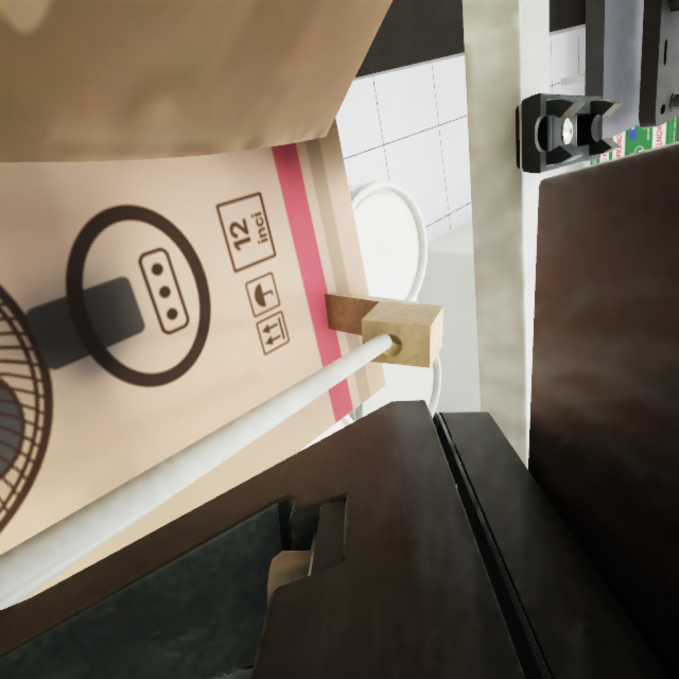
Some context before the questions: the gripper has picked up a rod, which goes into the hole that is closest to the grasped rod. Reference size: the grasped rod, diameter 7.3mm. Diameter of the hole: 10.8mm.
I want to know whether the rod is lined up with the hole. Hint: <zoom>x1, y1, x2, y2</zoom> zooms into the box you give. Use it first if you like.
<zoom>330, 270, 440, 380</zoom>
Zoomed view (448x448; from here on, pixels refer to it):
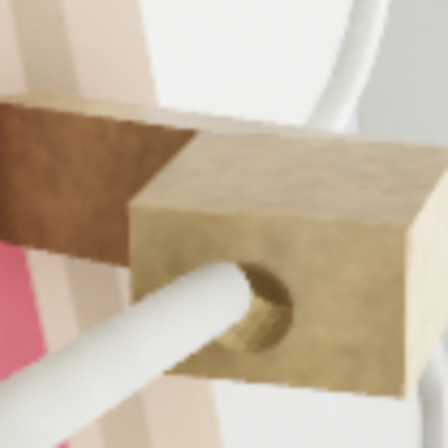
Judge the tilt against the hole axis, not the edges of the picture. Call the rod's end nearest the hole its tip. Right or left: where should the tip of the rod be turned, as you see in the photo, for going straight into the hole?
left
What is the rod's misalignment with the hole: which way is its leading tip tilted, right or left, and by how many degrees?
Right, 2.6 degrees
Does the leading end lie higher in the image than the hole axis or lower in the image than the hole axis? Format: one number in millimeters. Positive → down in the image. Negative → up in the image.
-2.4
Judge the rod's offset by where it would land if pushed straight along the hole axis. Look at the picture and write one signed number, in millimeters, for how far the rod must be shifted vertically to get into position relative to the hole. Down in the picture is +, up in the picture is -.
+2.4 mm
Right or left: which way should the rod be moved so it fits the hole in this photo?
right
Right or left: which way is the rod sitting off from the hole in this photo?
left
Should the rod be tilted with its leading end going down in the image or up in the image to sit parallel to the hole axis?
up
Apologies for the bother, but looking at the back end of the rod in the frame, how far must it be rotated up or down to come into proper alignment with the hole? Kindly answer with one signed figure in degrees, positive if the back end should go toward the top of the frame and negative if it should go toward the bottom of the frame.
-8.8°
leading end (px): x=219, y=293
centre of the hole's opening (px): x=246, y=308
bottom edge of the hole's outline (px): x=244, y=352
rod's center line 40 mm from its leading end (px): x=85, y=378
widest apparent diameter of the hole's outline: 98 px
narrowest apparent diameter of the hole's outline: 87 px
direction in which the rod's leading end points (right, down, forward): [0.39, -0.19, 0.90]
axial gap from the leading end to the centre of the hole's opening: 2.5 mm
